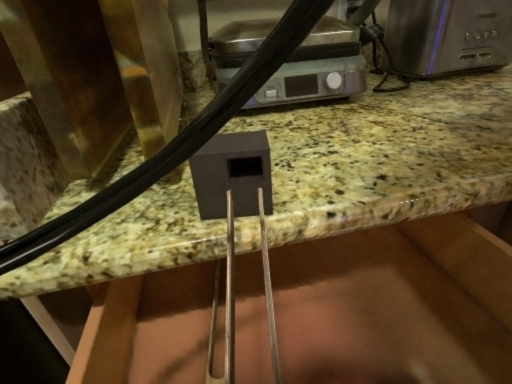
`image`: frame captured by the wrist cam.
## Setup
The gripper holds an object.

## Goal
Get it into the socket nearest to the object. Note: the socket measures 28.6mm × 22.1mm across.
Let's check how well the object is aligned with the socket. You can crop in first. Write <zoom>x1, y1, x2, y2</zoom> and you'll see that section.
<zoom>190, 100, 410, 320</zoom>
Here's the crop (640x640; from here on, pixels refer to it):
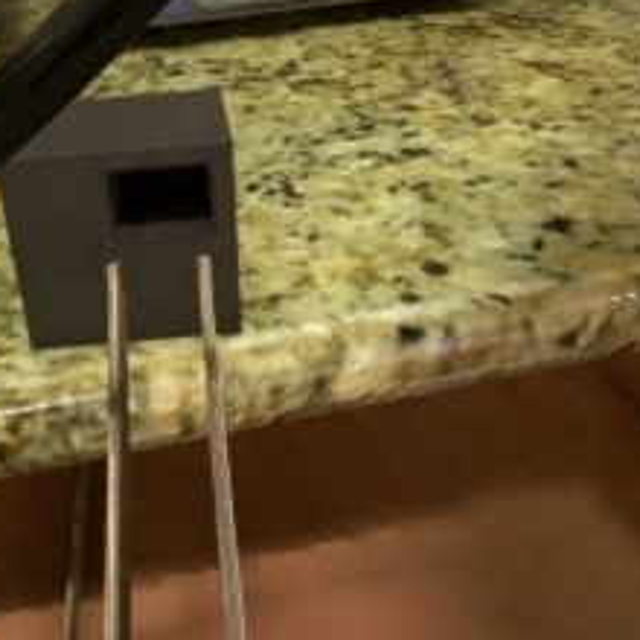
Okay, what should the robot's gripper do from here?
Tilt the object's rear end 14° toward the viewer, pivoting on its leading end. Shift the object 6 mm toward the viewer. Then guide it straight in.
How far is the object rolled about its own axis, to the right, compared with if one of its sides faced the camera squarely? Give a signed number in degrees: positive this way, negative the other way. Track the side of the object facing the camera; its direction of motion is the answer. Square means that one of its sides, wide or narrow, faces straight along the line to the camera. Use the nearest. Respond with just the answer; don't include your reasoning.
-3
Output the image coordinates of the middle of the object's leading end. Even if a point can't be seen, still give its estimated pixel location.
(161, 281)
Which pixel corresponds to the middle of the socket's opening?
(161, 204)
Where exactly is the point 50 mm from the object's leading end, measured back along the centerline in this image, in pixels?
(168, 452)
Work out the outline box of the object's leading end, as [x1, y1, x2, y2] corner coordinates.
[107, 252, 211, 309]
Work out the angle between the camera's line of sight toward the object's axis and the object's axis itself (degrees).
46°
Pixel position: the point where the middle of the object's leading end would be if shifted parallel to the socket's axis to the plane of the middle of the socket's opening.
(159, 224)
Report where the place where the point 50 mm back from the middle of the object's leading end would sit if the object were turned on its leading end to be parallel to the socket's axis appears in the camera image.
(166, 411)
